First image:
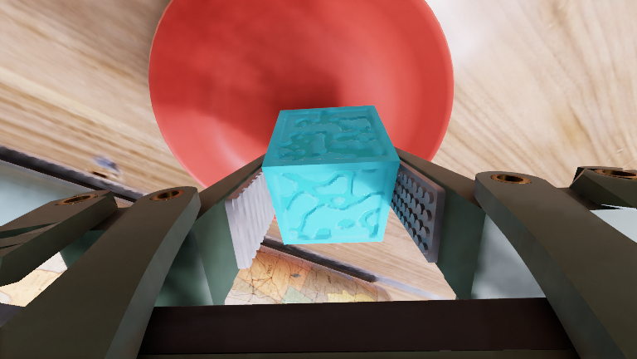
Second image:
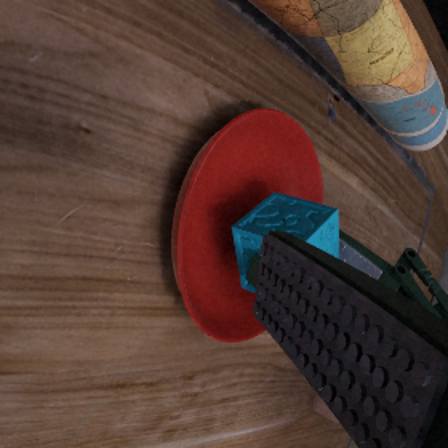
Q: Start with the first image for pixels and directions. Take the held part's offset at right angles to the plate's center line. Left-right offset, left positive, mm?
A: -14.0 mm

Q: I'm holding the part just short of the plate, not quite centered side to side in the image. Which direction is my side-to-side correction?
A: Leftward.

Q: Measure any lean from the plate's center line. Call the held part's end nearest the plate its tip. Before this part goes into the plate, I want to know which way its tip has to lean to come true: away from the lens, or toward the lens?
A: Toward the lens

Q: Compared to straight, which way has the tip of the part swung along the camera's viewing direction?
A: Away from the camera
